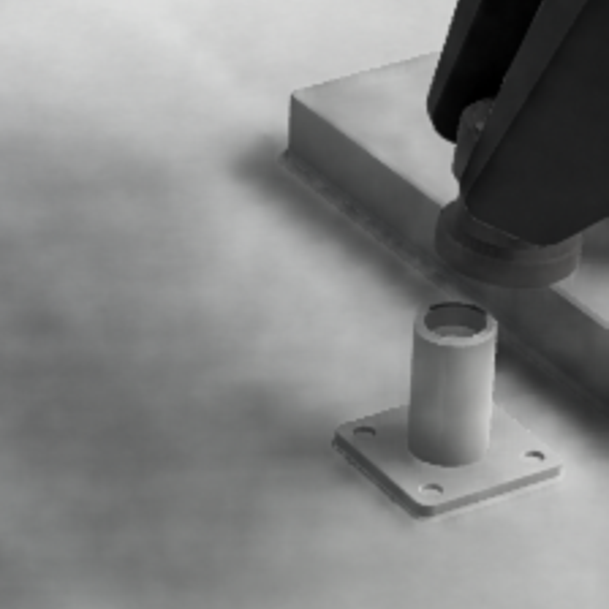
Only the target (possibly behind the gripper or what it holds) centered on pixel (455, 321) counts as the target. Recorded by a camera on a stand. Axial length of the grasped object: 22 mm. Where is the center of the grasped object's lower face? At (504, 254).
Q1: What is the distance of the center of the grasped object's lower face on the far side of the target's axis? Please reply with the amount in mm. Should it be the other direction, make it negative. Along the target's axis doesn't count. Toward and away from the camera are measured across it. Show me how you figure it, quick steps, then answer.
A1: Bottom at (504, 254), target at (455, 321)
Gap along the axis ≈ 3.7 mm
Pushed straight on, it lands at (502, 285)
Its miss has a component of 39.1 px away from the camera
Scale that way ≈ 4.96 px/mm
Offset = 39.1 / 4.96 = 7.9 mm
Answer: +7.9
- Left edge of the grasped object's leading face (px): (432, 244)
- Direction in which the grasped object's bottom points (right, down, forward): [-0.03, 0.83, 0.56]
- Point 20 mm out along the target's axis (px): (466, 147)
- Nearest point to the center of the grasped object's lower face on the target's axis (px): (457, 290)
